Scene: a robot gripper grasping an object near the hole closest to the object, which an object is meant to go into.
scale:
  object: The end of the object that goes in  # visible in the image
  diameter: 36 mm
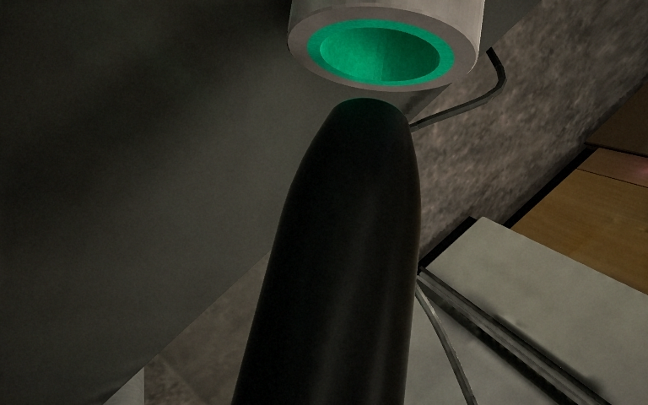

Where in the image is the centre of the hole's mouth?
[378, 58]
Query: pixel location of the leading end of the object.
[369, 120]
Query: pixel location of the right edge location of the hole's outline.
[438, 64]
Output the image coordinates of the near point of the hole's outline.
[382, 28]
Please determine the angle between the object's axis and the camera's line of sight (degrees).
53.6
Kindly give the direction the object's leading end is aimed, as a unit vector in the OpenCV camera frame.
[0.19, -0.89, 0.41]
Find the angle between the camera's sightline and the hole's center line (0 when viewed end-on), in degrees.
65.8
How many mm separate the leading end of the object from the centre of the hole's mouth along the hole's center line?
21 mm
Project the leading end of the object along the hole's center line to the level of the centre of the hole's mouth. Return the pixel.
[377, 57]
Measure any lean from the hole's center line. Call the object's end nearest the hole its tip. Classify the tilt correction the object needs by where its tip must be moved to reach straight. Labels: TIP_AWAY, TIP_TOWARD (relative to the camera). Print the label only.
TIP_TOWARD
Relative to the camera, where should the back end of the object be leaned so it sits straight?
Away from the camera
